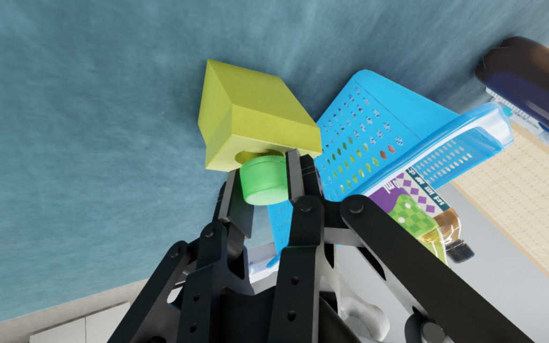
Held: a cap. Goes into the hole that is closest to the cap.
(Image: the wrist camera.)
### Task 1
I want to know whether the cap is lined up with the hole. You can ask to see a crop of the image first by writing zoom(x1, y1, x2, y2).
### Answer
zoom(220, 100, 330, 210)
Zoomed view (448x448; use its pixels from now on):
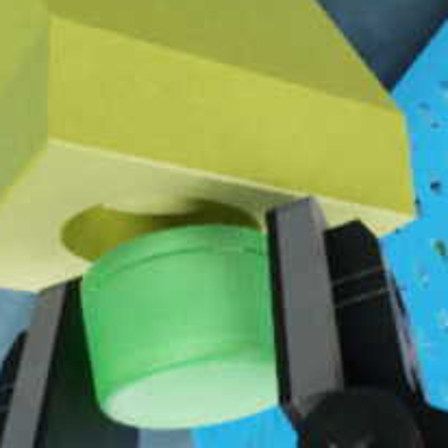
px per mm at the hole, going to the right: 6.3
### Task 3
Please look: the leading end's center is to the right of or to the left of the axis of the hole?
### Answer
right
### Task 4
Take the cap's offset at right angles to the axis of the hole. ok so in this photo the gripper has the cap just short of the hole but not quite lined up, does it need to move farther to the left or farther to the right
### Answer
farther to the left
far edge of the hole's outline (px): (163, 272)
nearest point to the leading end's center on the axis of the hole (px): (163, 300)
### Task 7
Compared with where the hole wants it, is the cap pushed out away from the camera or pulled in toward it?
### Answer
Pulled in
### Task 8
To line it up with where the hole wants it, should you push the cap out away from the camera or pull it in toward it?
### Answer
Push out
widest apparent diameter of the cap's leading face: 211 px
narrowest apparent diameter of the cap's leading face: 94 px
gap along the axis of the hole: 10.4 mm
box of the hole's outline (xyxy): [60, 196, 262, 272]
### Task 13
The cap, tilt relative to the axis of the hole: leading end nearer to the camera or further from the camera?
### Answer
further
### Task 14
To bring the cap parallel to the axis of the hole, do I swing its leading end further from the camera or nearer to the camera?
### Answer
nearer
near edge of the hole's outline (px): (159, 196)
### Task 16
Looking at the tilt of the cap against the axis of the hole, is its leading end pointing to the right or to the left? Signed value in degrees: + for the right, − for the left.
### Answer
-6.5
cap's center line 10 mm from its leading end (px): (196, 340)
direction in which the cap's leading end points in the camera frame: [-0.16, -0.89, 0.42]
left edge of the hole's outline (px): (60, 240)
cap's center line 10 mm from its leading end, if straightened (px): (188, 344)
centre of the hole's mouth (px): (161, 238)
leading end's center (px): (186, 277)
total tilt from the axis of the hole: 9.6 degrees
